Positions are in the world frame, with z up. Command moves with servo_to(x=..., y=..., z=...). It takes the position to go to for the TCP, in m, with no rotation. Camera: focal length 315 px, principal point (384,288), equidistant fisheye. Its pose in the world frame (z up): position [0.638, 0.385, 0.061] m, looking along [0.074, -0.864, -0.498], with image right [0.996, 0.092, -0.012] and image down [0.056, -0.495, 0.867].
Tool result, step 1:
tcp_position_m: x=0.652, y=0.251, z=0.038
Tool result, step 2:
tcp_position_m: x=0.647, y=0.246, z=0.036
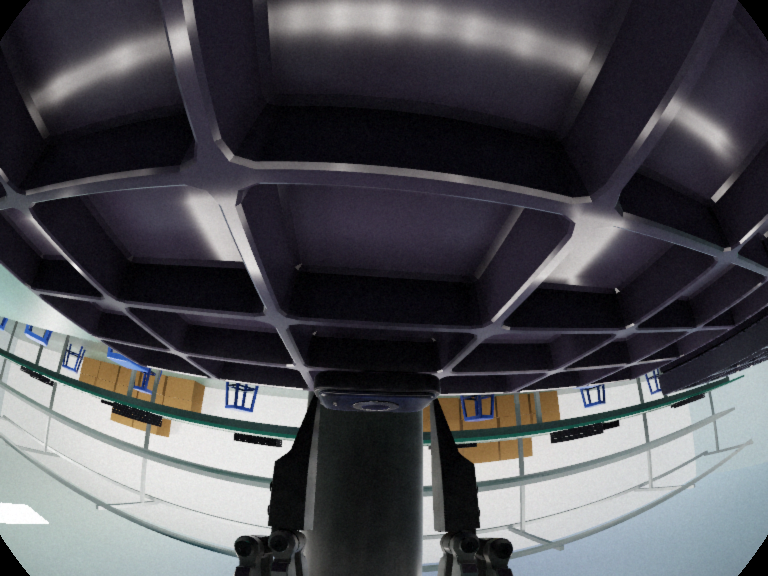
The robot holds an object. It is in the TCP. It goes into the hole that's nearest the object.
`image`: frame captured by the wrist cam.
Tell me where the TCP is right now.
x=0.647, y=0.246, z=0.036
